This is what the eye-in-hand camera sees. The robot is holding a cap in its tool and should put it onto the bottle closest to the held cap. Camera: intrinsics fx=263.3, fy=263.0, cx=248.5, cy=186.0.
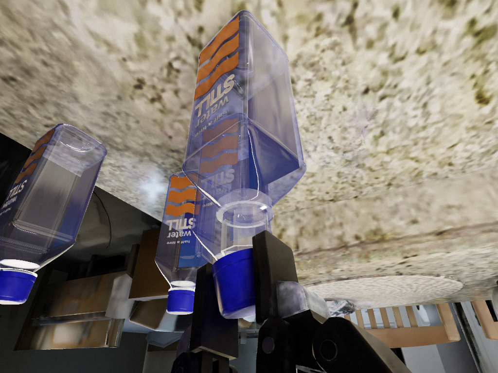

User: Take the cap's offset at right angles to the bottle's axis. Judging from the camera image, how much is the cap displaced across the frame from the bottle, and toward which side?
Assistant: 0.8 mm toward the left
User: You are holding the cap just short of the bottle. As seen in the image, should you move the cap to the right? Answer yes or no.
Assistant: Yes
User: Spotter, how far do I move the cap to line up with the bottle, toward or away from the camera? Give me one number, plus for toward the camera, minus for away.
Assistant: -5.2 mm
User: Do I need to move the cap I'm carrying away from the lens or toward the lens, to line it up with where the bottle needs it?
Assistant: I need to move it away from the lens.
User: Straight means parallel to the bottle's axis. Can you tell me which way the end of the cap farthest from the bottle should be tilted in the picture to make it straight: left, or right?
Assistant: Left
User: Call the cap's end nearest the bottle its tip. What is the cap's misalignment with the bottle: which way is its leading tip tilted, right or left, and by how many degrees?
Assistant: Left, 12.8 degrees
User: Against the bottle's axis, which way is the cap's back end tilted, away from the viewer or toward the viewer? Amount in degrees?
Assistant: Toward, 1.9°
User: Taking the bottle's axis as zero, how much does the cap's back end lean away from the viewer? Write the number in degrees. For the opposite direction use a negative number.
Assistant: -1.9
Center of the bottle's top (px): [245, 253]
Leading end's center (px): [244, 261]
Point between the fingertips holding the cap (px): [244, 258]
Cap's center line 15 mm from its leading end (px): [251, 292]
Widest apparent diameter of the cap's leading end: 65 px
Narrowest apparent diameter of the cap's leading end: 21 px
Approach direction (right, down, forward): [-0.02, -0.84, 0.54]
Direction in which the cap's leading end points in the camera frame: [-0.24, -0.80, 0.55]
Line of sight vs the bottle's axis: 71.6°
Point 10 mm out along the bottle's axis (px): [245, 273]
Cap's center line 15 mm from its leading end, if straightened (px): [244, 294]
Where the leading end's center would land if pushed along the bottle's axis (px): [243, 250]
